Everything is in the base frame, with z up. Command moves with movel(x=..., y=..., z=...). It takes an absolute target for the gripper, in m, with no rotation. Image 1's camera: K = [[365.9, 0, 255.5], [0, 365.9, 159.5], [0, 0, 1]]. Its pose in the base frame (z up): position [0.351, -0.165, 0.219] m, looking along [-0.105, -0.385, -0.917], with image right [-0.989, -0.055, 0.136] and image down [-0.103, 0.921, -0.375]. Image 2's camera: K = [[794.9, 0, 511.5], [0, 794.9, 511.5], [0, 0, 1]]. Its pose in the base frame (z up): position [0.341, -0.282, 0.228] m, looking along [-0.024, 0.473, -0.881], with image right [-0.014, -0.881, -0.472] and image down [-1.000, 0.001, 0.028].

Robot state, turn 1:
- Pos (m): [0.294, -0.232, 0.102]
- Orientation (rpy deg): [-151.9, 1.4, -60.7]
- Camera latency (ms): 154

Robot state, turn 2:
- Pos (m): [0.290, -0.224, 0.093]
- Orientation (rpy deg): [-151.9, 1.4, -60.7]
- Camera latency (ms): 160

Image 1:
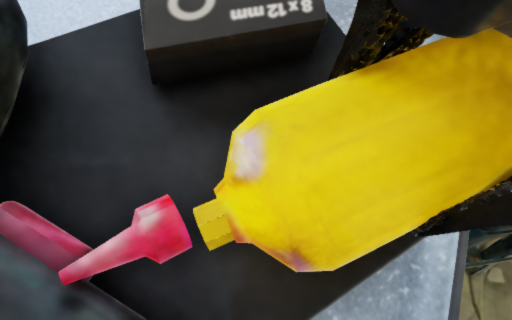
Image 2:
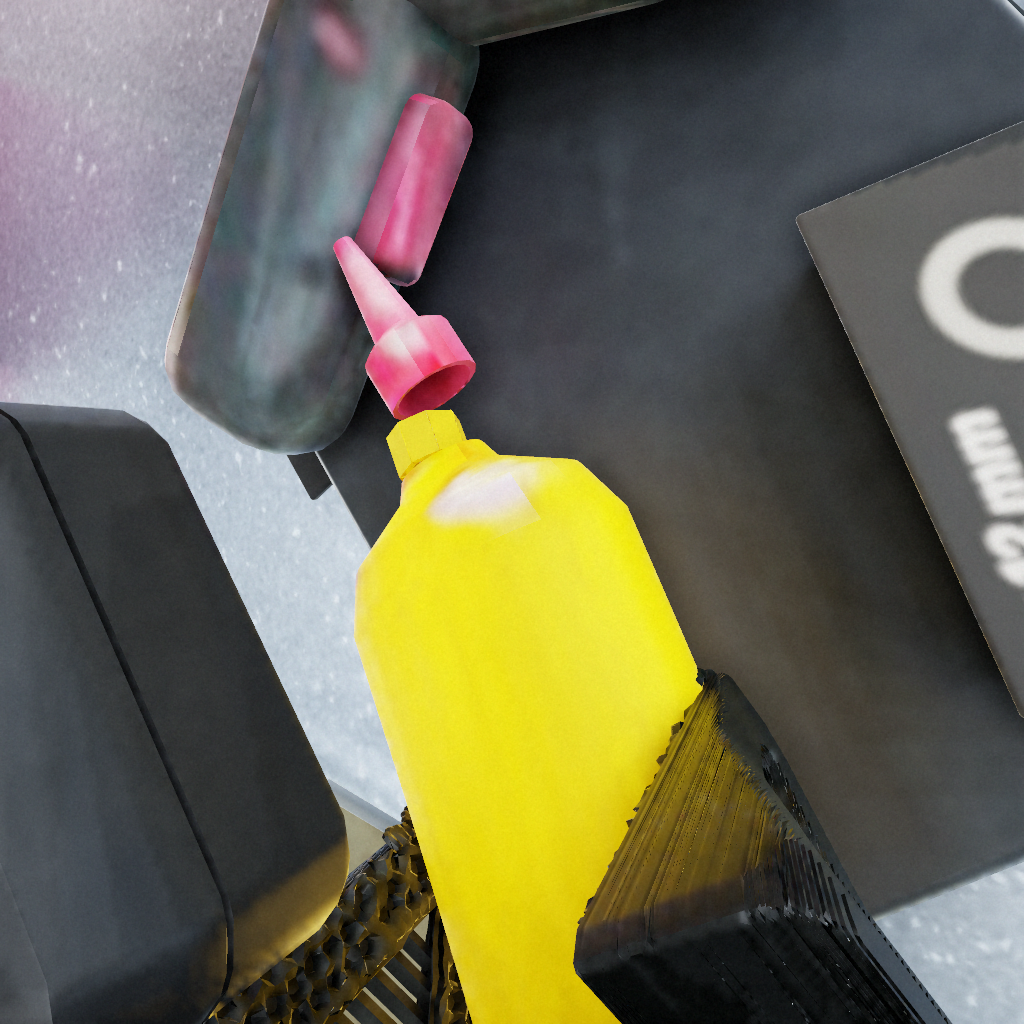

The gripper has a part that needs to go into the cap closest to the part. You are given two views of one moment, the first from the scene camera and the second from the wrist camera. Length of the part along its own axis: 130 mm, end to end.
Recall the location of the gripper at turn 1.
[0.294, -0.232, 0.102]
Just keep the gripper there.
movel(x=0.290, y=-0.224, z=0.093)
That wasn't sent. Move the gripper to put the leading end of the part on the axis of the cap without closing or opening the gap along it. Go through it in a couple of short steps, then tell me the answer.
Now at [0.290, -0.224, 0.093]
Move by [0.003, -0.005, -0.001]
x: 0.290 + 0.003 = 0.293
y: -0.224 - 0.005 = -0.229
z: 0.093 - 0.001 = 0.092
Answer: movel(x=0.293, y=-0.229, z=0.092)
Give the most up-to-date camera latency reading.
160 ms
